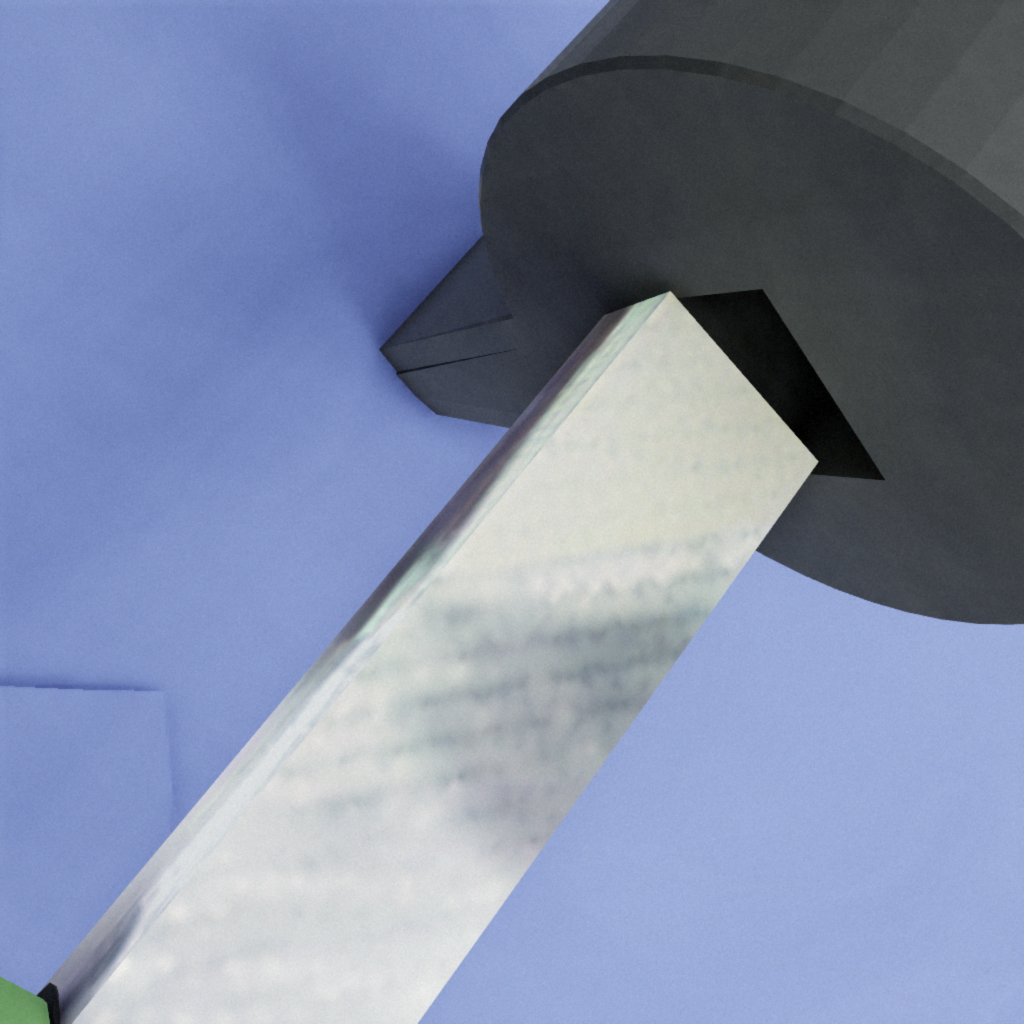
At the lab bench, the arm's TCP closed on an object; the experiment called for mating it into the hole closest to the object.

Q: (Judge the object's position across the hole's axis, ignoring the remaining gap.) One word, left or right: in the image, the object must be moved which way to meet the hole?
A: right
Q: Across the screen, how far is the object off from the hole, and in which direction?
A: 4.7 mm to the left
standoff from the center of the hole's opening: 0.4 mm
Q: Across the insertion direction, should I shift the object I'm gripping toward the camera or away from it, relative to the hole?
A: I should shift it toward the camera.
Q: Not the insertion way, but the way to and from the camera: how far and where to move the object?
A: 5.5 mm closer to the camera
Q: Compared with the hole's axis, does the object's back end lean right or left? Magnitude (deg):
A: 0 degrees
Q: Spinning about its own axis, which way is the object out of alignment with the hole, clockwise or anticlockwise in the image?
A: It's out anticlockwise.
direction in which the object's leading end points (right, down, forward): [0.61, -0.74, 0.28]
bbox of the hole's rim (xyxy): [655, 288, 886, 481]
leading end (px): [709, 386]
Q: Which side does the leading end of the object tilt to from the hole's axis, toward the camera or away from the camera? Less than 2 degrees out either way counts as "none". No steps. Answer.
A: none
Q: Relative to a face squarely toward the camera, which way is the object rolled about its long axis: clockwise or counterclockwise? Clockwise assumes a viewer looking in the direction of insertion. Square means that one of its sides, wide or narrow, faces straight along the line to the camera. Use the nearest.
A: clockwise
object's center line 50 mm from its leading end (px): [375, 814]
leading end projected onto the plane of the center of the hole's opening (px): [711, 383]
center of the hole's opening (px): [770, 390]
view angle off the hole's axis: 60 degrees
